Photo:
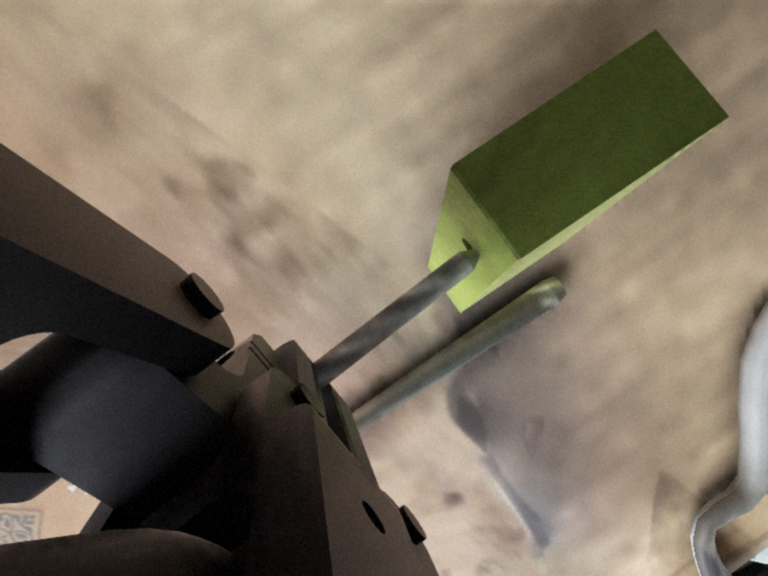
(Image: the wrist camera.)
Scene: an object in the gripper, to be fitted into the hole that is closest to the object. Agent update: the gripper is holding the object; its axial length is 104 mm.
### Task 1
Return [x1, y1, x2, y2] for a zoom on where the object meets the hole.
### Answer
[370, 180, 560, 370]
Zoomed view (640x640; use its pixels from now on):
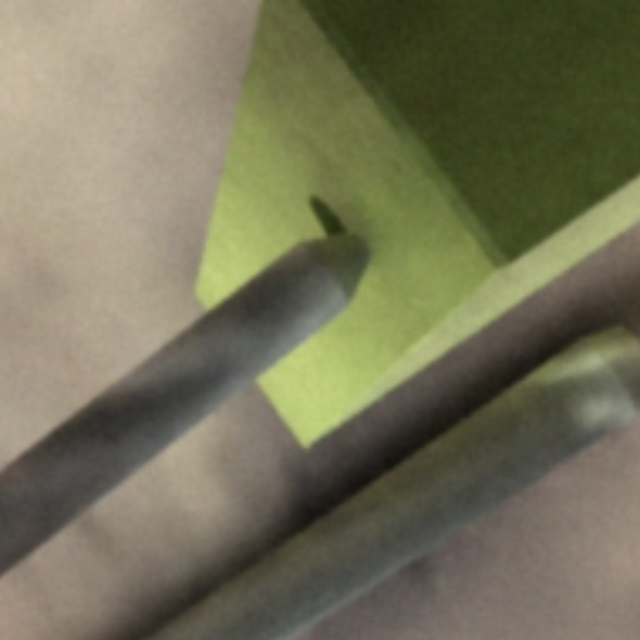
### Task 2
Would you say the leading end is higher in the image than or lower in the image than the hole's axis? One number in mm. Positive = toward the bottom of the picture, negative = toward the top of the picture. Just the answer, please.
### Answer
2
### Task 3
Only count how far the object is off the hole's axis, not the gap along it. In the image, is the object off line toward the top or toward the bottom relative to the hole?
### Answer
Toward the bottom
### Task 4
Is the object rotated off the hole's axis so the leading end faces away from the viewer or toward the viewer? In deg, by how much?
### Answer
away, 1°
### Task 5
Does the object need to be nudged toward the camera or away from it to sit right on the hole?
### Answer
Away from it
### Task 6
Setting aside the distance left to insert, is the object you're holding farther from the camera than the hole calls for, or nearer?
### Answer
Nearer
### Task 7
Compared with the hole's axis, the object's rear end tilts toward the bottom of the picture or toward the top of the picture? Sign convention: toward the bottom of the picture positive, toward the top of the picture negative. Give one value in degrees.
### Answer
3
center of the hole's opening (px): (335, 232)
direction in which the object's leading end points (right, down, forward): [0.79, -0.61, 0.06]
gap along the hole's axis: 0 mm
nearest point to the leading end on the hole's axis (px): (330, 235)
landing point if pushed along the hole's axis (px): (367, 241)
